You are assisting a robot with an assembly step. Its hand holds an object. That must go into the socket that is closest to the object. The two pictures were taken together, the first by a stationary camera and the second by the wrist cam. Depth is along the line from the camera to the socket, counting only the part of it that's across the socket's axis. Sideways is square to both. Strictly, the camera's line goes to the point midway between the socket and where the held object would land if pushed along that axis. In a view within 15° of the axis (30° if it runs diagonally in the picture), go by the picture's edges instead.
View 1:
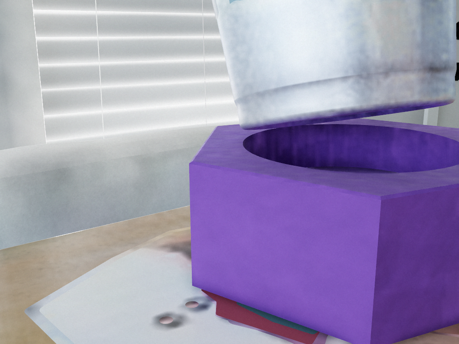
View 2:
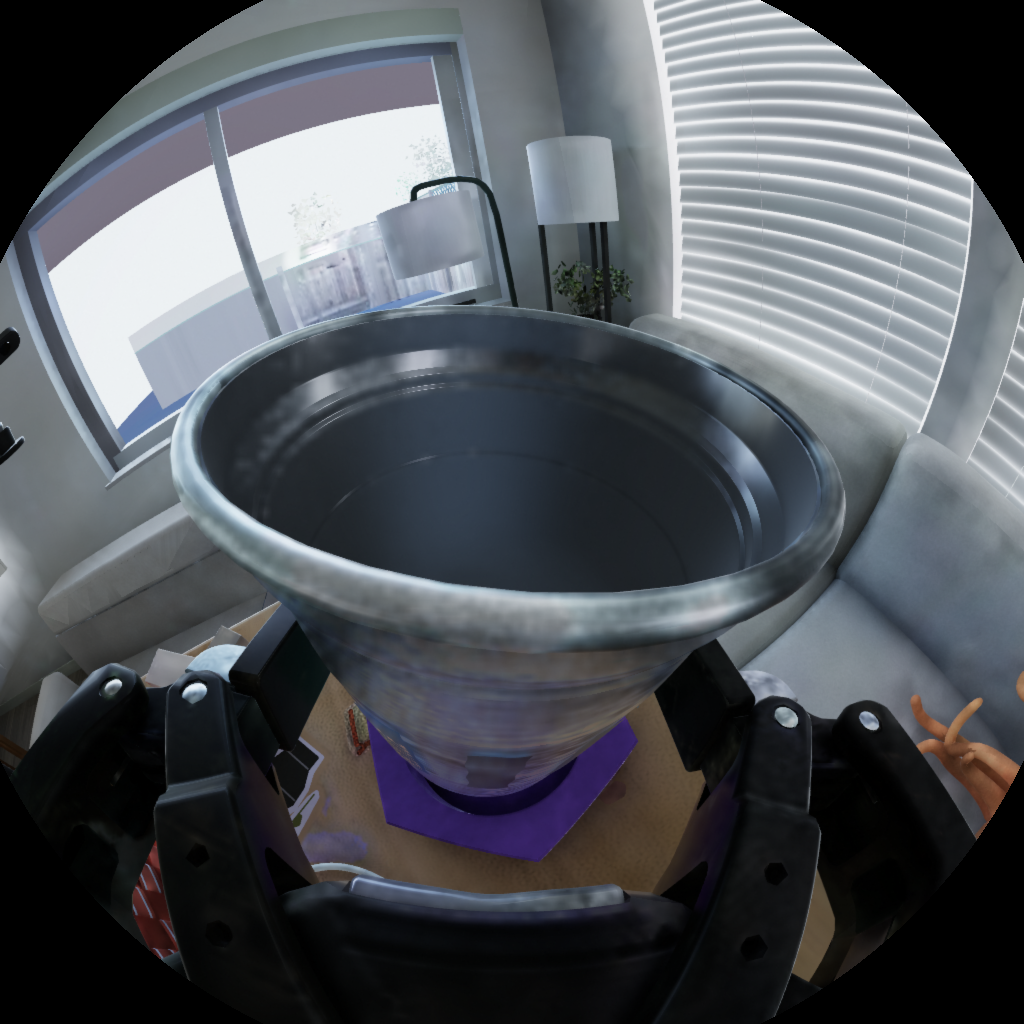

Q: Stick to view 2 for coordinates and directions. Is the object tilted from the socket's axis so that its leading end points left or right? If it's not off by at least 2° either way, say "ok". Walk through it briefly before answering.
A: Leading end at (483, 710)
50 mm back along its center line: (489, 637)
If it were straight, that would be at (444, 652)
The difference has a component of 45.8 px right
At about 3.77 px/mm, that's 45.8 / 3.77 = 12.1 mm
Its top leans asin(12.1 / 50) = 14° that way, so its leading end points left
So: Left
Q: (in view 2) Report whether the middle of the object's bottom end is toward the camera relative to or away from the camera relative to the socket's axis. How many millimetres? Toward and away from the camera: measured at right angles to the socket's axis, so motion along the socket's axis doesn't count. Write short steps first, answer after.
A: View 2: leading end at (483, 710), socket at (488, 725)
View 1: leading end at (343, 117), socket at (352, 143)
Let g be the gap along the axis, d the offset away from view 2's camera, and s the offset to the right in view 2
s ≈ 1.8 mm
In view 2 it looks 5.5 mm out along the axis: 0.33 g + 0.94 d - 0.02 s = 5.5
In view 1 it looks 8.1 mm out along the axis: 0.98 g - 0.17 d + 0.13 s = 8.1
Solving: g = 8.5 mm, d = 2.9 mm
So: Away, 2.9 mm
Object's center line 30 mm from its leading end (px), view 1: (333, 24)
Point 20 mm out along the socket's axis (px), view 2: (476, 709)
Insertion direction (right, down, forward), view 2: [0.14, 0.72, 0.68]
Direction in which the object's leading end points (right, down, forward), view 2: [-0.09, 0.79, 0.61]
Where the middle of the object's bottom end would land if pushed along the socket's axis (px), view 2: (487, 717)
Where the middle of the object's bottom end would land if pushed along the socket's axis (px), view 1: (342, 144)
